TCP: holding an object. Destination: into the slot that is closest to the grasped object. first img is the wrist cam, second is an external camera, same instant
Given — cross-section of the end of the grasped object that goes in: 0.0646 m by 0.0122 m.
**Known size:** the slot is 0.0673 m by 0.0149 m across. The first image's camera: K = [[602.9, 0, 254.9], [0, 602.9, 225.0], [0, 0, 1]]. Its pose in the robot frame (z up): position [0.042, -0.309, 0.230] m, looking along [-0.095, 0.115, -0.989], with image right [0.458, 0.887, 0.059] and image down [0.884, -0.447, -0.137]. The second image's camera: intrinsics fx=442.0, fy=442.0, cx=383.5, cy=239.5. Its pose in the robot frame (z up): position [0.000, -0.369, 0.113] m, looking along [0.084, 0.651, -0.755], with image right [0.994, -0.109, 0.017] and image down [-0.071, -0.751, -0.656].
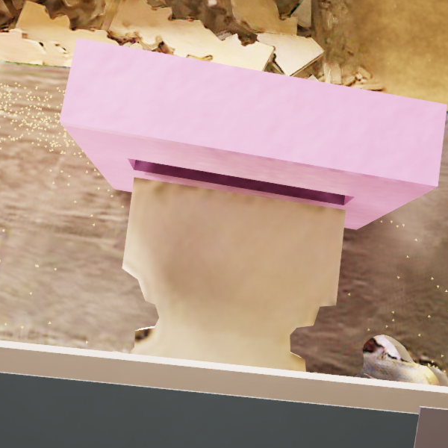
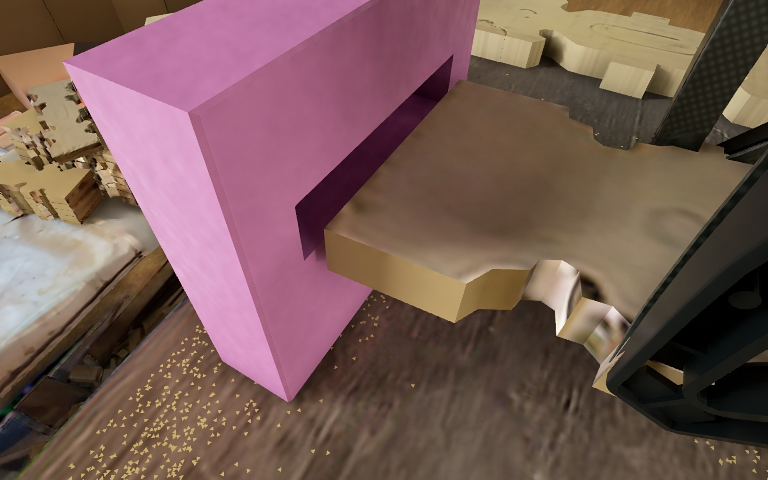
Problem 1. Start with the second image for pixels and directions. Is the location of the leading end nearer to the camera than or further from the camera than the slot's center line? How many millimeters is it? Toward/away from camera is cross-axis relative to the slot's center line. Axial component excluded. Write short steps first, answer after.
The second image: leading end at x=402, y=160, slot at x=389, y=142
The first image: leading end at x=240, y=196, slot at x=240, y=183
Let g be the gap along the axis, d the offset away from the second image's camera, and s the offset downward in the second image
s ≈ 2.8 mm
In the second image it looks 4.2 mm out along the axis: 0.92 g + 0.38 d - 0.01 s = 4.2
In the first image it looks 0.4 mm across the axis (right is positive): 0.75 d - 0.66 s = 0.4
Solving: g = 3.4 mm, d = 3.0 mm
So: Further, 3.0 mm

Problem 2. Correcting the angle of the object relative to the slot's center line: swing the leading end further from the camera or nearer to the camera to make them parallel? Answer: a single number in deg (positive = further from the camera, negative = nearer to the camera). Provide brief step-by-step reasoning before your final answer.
If it were straight, the object would be seen about 70° from end-on
It's seen about 70° from end-on
Its back end leans 70 - 70 = 0°
So: 0

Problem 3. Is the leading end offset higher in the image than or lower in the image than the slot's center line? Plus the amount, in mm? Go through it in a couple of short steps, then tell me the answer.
Leading end at x=402, y=160, slot at x=389, y=142
Gap along the axis ≈ 3.4 mm
Pushed straight in, it lands at x=389, y=155
Its miss has a component of 12.1 px toward the bottom of the picture
Scale that way ≈ 4.37 px/mm
Offset = 12.1 / 4.37 = 2.8 mm
So: Lower, 2.8 mm

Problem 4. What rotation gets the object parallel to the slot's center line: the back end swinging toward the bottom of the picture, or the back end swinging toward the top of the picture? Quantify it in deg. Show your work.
Leading end at x=402, y=160
50 mm back along its center line: x=625, y=239
If it were straight, that would be at x=623, y=243
The difference has a component of 4.7 px toward the top of the picture
At about 5.14 px/mm, that's 4.7 / 5.14 = 0.9 mm
Its back end leans asin(0.9 / 50) = 1° that way, so its leading end points toward the bottom of the picture
So: Down, 1°

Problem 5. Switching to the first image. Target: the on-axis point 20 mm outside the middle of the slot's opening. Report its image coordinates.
x=230, y=247

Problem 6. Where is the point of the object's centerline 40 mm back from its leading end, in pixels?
x=220, y=326

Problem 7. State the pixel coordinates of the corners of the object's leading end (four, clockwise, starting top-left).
x=134, y=175, x=346, y=208, x=337, y=215, x=138, y=184

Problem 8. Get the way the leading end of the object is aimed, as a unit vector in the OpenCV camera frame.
[0.14, -0.98, 0.16]

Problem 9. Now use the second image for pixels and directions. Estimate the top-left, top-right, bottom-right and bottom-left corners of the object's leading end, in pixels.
x=458, y=78, x=452, y=118, x=327, y=269, x=321, y=227

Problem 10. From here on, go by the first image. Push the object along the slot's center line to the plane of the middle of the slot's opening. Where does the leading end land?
x=241, y=185

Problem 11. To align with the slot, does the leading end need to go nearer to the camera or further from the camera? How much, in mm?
Nearer, 4.1 mm

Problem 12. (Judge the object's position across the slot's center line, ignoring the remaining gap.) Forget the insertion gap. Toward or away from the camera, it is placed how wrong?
Too far away from the camera
